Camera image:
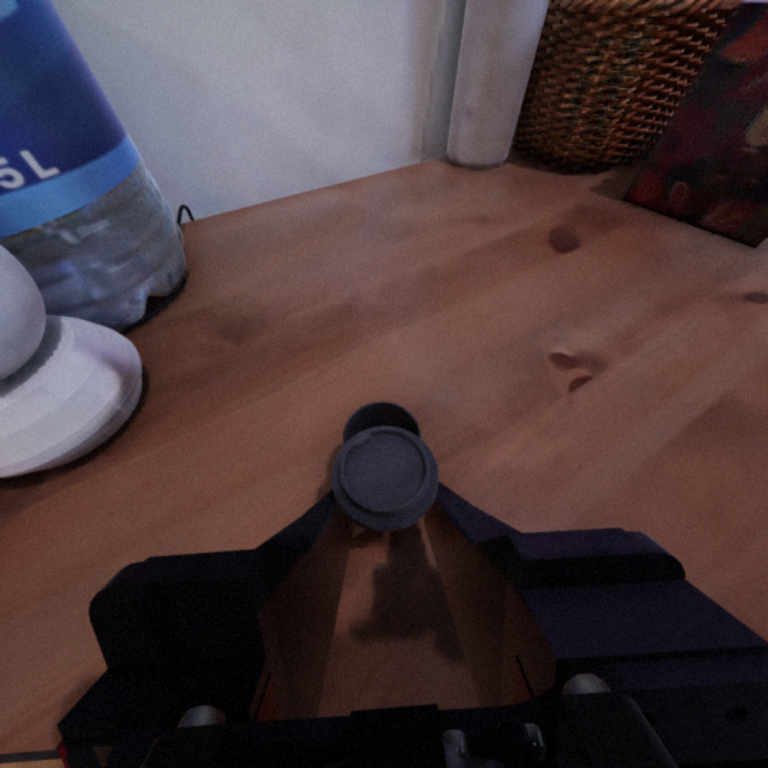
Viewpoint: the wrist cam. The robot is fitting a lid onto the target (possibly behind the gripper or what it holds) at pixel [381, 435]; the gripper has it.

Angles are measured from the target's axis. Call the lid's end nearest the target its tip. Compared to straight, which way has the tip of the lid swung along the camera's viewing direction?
Toward the camera

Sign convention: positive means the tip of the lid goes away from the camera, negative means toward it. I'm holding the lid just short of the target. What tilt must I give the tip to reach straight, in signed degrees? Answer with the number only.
5.0

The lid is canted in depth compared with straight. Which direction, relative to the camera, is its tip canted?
Toward the camera

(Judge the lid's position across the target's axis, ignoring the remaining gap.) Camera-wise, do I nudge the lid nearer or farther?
farther
